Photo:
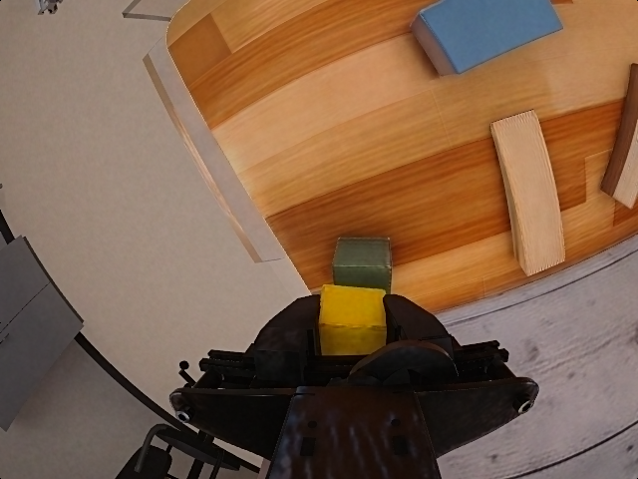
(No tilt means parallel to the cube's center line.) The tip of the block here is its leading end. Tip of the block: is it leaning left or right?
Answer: Left.
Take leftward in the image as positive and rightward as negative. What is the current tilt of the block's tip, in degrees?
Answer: 5.2°
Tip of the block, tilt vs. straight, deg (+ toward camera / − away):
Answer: -9.5°
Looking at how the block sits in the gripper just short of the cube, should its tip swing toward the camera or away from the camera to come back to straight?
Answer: Its tip should swing 9.5° toward the camera.
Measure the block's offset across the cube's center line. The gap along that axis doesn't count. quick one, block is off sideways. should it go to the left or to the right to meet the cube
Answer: to the right
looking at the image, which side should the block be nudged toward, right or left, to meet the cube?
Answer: right
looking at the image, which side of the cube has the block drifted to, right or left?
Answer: left
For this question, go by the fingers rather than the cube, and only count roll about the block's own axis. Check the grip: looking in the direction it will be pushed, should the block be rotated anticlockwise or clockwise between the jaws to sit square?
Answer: It should be rotated anticlockwise between the jaws.
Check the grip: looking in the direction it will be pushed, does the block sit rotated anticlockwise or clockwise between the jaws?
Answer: It sits rotated clockwise between the jaws.
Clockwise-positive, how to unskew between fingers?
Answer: -8.6°
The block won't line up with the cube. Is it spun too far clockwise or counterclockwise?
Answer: It's spun 8.5° too far clockwise.
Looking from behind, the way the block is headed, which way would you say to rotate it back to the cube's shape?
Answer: Counterclockwise.
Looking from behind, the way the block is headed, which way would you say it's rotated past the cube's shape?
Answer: Clockwise.
